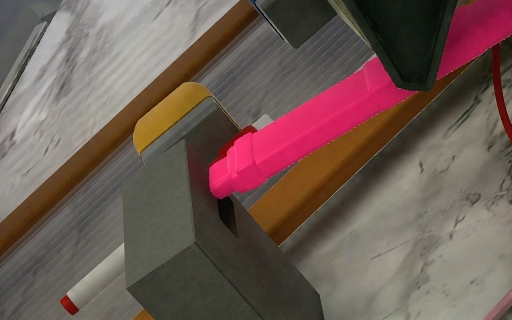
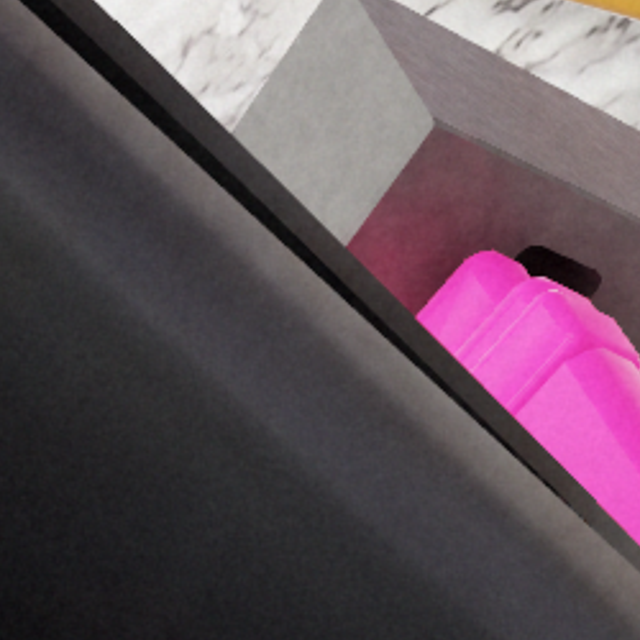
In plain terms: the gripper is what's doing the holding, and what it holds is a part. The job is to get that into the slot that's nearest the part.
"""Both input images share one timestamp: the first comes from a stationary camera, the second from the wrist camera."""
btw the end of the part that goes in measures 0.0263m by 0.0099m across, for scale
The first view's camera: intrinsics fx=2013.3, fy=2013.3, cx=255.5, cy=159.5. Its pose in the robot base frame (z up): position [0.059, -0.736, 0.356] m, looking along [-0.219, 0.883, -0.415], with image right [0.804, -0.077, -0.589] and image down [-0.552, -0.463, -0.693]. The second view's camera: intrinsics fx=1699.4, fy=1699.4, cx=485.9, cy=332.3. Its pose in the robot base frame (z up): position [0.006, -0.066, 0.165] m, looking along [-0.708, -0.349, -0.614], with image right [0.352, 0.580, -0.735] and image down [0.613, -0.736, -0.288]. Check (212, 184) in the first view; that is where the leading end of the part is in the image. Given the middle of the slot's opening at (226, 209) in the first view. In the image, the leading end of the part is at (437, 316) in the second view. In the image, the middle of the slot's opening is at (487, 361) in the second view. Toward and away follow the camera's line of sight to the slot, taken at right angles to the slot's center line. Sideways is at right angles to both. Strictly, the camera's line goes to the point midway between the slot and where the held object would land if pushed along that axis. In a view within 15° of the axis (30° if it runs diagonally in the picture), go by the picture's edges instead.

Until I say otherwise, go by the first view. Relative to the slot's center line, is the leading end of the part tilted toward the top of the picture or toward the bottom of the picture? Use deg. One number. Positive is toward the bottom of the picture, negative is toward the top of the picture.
-4
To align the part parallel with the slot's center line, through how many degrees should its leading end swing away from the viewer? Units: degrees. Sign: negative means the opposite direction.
+1
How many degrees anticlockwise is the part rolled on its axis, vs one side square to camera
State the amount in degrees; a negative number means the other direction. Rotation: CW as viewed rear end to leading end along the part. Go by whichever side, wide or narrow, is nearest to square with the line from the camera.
+21
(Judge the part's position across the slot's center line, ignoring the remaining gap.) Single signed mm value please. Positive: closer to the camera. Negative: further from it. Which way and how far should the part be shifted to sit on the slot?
-1.2
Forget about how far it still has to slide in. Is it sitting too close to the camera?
Yes
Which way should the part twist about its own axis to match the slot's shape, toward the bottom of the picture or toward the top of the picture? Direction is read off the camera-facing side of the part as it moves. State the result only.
Down
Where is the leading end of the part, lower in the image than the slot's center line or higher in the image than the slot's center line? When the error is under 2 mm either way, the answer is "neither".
Higher
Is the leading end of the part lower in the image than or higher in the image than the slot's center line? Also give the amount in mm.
9.9 mm higher
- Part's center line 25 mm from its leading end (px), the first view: (273, 148)
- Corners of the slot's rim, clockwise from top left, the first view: (214, 180), (233, 201), (238, 240), (219, 218)
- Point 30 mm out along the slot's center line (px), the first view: (296, 162)
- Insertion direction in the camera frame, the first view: [-0.80, 0.55, 0.22]
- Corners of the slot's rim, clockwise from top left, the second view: (528, 240), (608, 275), (449, 472), (368, 446)
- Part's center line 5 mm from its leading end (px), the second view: (457, 350)
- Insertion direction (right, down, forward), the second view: [-0.35, -0.61, 0.71]
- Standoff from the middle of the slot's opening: 1.1 mm
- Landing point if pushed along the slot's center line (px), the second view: (433, 309)
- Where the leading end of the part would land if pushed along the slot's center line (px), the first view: (209, 186)
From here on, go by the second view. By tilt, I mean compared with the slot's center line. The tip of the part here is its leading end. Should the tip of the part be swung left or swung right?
It should be swung right.
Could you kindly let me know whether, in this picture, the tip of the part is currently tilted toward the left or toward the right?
The tip is tilted toward the left.
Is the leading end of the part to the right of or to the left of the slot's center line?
Left
